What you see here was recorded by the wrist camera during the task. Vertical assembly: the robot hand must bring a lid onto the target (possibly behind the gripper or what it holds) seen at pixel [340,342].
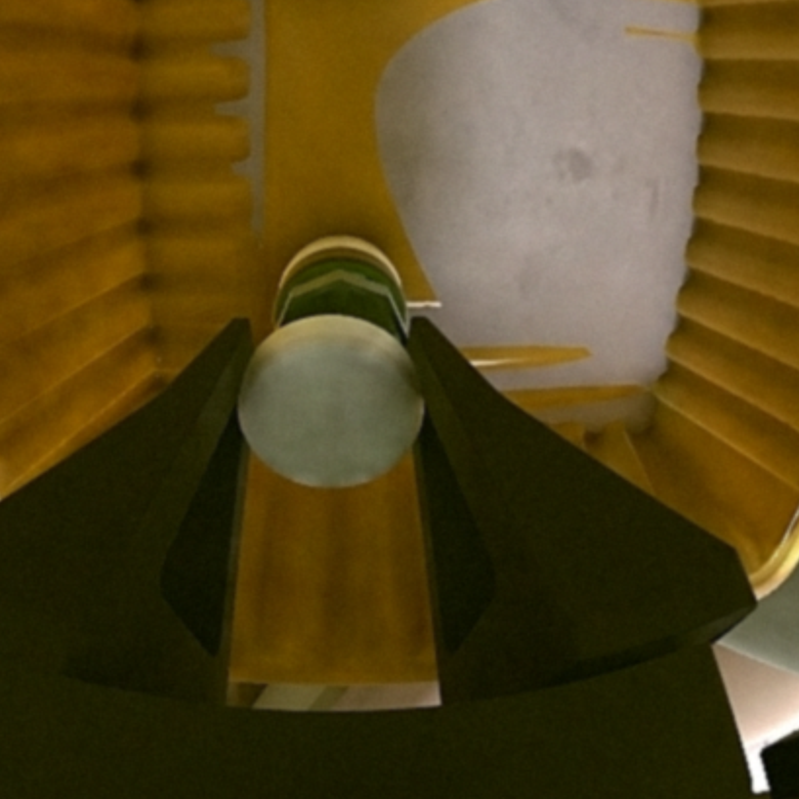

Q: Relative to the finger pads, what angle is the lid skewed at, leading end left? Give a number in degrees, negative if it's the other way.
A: -0.3

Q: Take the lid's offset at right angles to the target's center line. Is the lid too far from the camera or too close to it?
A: Too far from the camera, by 5.4 mm.

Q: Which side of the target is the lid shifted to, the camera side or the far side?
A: The far side, 5.4 mm.
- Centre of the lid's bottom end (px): (331, 394)
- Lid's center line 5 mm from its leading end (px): (330, 407)
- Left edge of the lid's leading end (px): (243, 391)
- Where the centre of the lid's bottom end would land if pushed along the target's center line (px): (331, 366)
